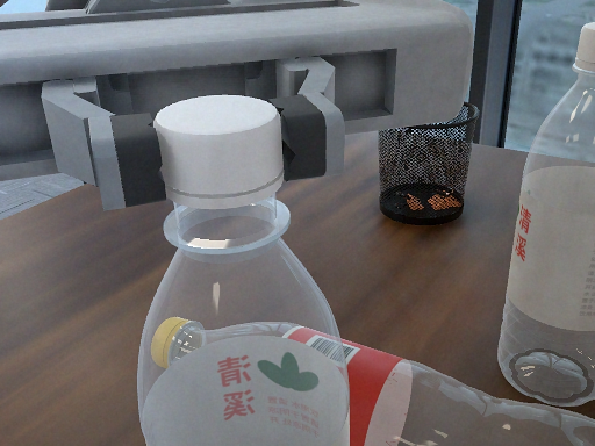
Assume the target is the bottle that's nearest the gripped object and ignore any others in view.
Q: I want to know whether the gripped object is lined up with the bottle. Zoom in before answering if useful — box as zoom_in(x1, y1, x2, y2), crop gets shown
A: zoom_in(50, 70, 310, 330)
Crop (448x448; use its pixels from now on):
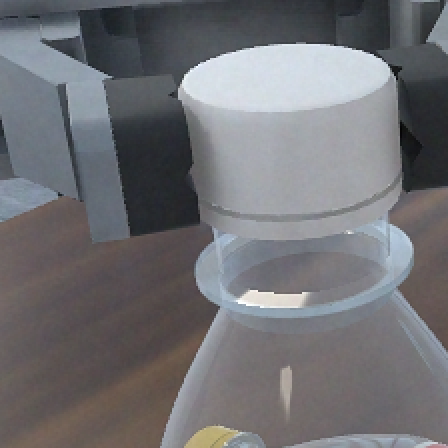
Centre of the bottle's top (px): (304, 251)
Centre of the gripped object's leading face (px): (297, 192)
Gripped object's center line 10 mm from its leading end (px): (291, 128)
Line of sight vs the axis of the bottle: 64.0 deg
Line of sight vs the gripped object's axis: 65.2 deg
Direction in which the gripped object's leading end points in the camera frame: [0.02, 0.87, 0.49]
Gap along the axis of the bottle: 9.9 mm
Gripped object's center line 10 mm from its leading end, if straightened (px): (290, 128)
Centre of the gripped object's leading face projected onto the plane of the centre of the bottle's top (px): (303, 251)
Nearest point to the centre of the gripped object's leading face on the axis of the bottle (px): (298, 192)
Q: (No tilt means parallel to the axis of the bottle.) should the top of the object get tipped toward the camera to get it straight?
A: no
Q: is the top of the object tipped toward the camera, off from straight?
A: yes
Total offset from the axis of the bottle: 0.2 mm
